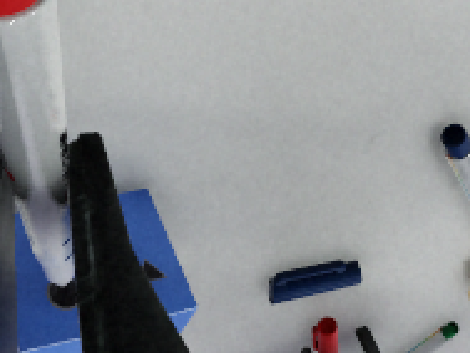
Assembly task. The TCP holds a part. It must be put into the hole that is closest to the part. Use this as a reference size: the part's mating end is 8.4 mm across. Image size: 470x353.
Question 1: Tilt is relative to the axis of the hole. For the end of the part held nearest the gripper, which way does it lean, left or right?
left
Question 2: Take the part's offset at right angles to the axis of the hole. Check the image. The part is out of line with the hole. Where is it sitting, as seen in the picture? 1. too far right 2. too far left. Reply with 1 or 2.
2
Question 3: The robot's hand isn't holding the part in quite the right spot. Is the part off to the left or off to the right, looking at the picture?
It's off to the left.
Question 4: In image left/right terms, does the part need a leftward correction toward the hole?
No
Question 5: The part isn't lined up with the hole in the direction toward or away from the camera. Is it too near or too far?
Too far
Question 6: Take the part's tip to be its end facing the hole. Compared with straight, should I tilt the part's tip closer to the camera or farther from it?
Closer to the camera.
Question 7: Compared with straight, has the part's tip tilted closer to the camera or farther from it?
Farther from the camera.
